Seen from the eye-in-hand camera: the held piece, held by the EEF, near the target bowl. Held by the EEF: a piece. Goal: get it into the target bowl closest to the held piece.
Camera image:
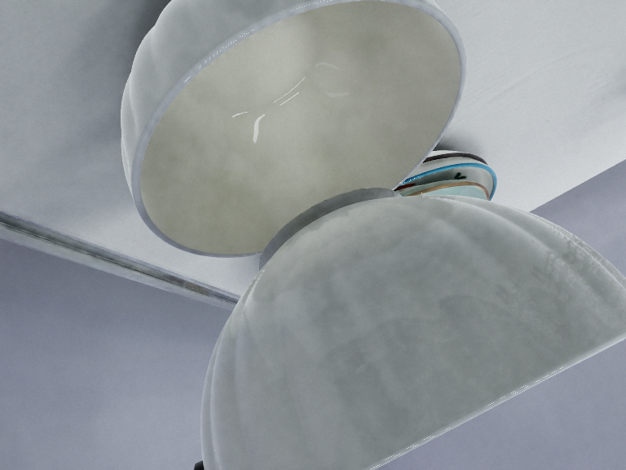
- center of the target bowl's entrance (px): [313, 161]
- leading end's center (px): [334, 241]
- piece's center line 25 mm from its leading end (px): [367, 304]
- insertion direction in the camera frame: [-0.41, -0.81, 0.42]
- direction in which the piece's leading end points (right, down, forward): [-0.39, -0.79, 0.48]
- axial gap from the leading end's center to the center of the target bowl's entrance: 26.7 mm
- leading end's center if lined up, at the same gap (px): [346, 222]
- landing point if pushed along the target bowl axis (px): [303, 181]

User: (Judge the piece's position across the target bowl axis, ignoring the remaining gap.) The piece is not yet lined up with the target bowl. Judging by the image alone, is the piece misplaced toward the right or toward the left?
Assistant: Toward the left

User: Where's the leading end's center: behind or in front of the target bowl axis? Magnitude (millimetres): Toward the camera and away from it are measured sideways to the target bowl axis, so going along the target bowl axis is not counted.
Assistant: 8.8 mm behind

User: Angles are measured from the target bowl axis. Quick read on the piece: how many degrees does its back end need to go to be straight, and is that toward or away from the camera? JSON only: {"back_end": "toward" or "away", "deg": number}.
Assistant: {"back_end": "away", "deg": 3.7}

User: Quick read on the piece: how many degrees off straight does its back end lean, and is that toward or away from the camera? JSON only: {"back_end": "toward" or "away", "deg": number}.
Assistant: {"back_end": "toward", "deg": 3.7}
